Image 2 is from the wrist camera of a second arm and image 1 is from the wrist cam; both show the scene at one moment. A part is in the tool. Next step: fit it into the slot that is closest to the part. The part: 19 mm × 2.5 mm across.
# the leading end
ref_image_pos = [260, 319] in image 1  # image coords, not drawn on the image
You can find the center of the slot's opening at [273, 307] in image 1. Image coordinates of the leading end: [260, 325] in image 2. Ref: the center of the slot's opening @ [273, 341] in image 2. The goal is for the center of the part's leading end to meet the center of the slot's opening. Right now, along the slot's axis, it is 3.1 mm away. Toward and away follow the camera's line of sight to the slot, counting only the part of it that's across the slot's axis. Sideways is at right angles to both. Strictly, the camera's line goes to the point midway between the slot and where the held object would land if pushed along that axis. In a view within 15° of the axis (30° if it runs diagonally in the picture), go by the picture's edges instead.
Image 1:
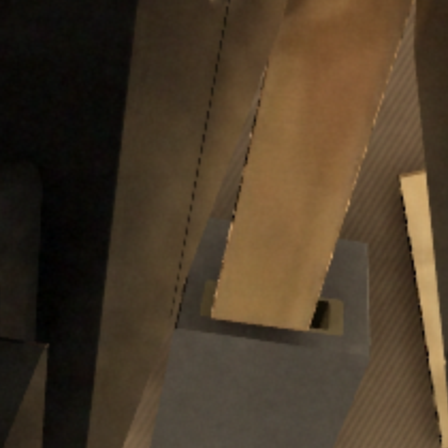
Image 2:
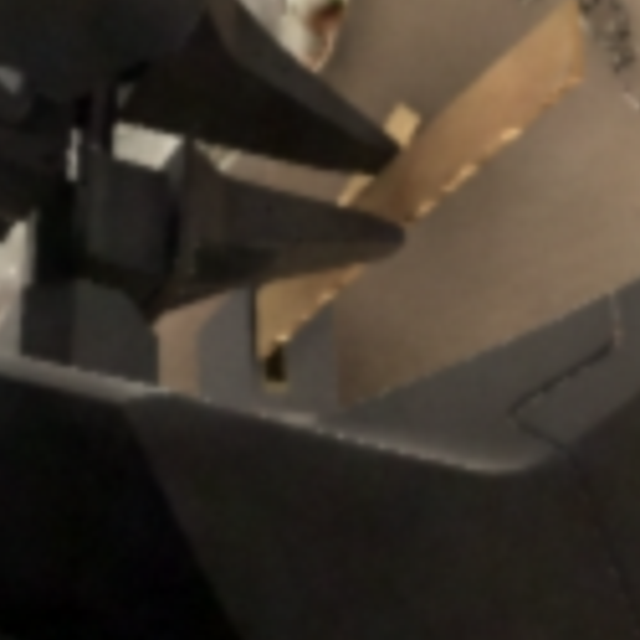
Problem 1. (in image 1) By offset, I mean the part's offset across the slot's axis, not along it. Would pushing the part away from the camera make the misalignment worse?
No
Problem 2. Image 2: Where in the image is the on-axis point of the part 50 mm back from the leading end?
[331, 257]
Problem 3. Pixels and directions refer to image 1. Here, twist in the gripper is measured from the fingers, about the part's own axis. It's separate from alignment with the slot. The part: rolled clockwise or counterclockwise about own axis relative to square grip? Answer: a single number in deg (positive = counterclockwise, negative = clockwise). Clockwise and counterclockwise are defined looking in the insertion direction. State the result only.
1
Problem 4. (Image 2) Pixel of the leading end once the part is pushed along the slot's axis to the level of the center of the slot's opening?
[257, 329]
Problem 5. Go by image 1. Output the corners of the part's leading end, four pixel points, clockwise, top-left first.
[212, 306], [308, 320], [308, 331], [210, 318]
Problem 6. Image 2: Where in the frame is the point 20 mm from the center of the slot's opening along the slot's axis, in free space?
[299, 317]
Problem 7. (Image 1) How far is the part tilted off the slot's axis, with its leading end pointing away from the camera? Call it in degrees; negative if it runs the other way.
-1
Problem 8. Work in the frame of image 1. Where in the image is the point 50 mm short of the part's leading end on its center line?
[313, 121]
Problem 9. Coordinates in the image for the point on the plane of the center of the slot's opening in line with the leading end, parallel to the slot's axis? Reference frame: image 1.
[257, 329]
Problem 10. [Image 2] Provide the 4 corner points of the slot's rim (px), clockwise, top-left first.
[262, 301], [282, 305], [285, 383], [265, 379]
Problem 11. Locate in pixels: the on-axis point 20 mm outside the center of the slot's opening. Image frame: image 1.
[294, 240]
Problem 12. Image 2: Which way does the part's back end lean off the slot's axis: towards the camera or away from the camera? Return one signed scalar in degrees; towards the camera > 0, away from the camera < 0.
-1
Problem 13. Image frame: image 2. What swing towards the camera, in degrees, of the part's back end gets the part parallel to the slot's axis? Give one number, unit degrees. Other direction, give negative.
1
